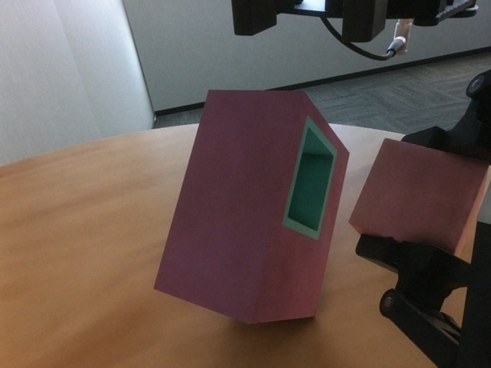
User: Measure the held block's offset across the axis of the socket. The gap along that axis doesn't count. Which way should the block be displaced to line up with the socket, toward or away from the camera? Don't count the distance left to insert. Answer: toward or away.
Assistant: toward
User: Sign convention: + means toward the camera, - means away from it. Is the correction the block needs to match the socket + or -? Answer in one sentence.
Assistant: The correction is +.
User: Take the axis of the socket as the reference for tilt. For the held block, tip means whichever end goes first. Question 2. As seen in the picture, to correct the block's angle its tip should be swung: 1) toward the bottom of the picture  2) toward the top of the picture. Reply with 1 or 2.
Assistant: 1
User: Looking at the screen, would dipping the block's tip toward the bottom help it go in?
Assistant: Yes
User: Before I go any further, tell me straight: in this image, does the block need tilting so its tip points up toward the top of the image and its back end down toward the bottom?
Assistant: No
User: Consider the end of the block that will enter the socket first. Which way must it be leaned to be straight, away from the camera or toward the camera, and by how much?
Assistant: Toward the camera, 3.3°
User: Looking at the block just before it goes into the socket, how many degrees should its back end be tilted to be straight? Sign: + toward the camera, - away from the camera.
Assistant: -3.3°
